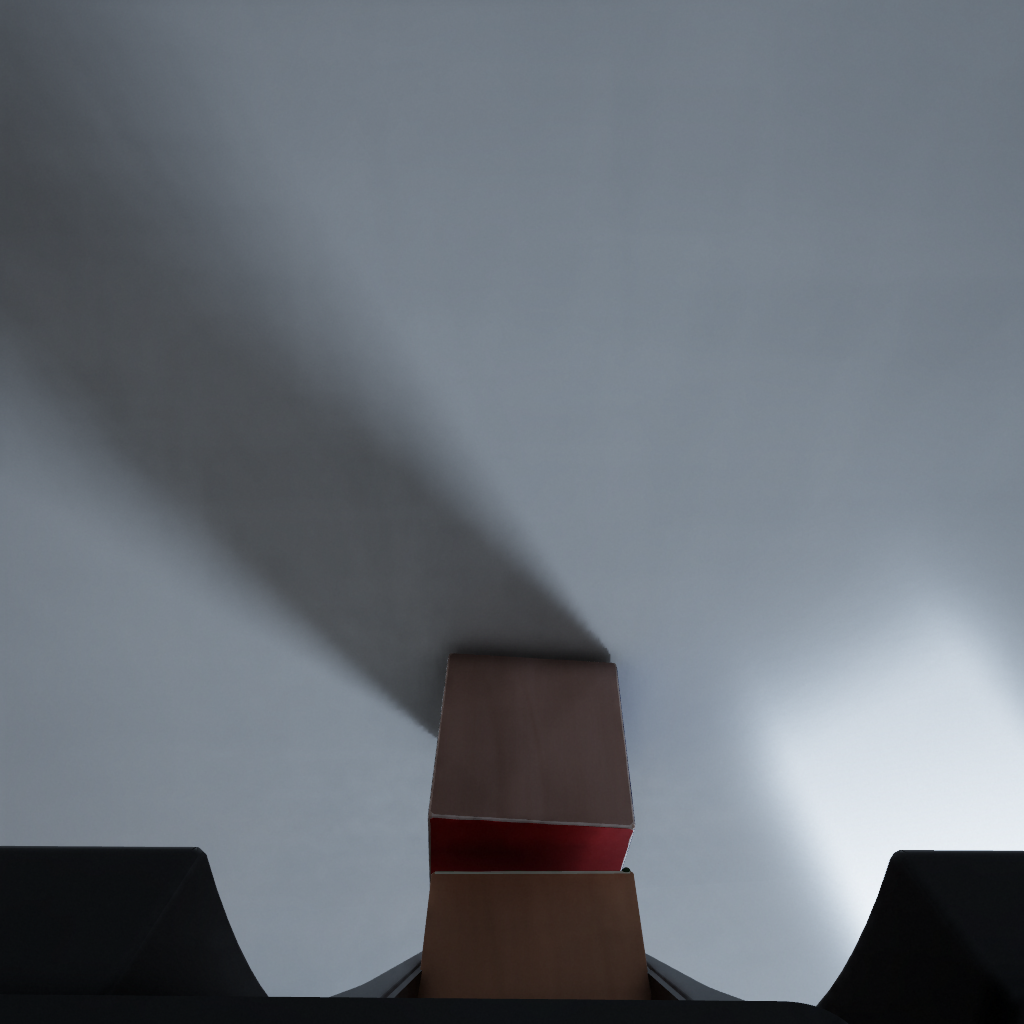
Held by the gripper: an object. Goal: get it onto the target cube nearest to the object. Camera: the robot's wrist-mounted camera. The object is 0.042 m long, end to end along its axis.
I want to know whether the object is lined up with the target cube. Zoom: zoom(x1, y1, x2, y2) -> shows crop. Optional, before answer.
zoom(350, 634, 740, 1024)
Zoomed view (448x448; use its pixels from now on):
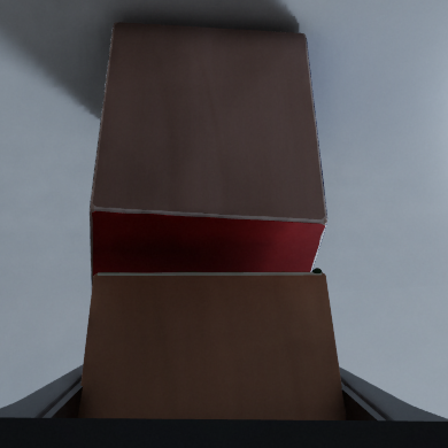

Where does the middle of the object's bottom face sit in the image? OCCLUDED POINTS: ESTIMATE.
(210, 333)

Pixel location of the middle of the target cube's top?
(200, 274)

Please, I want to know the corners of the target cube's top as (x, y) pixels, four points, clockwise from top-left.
(87, 208), (329, 222), (296, 329), (90, 318)

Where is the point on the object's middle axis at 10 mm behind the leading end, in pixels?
(211, 392)

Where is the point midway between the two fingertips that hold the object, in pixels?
(204, 386)

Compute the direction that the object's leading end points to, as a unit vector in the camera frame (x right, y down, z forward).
[0.01, -0.50, 0.87]

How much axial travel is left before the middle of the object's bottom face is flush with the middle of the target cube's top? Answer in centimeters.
0.76 cm

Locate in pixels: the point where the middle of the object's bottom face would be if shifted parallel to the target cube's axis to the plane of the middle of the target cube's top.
(210, 289)

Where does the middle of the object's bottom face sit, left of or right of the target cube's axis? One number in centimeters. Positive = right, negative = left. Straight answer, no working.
0.18

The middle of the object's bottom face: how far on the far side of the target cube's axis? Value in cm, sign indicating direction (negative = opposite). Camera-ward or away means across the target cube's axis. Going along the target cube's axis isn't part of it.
0.58

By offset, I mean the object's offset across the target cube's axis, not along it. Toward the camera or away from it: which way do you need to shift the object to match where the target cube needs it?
Toward

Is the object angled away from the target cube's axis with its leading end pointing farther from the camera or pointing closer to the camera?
farther

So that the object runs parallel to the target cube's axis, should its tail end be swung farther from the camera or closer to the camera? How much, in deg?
farther, 8°

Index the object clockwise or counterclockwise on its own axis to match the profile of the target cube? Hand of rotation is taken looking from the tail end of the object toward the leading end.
clockwise

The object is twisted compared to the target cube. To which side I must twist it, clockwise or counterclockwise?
Clockwise

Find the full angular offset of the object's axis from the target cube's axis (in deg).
8°
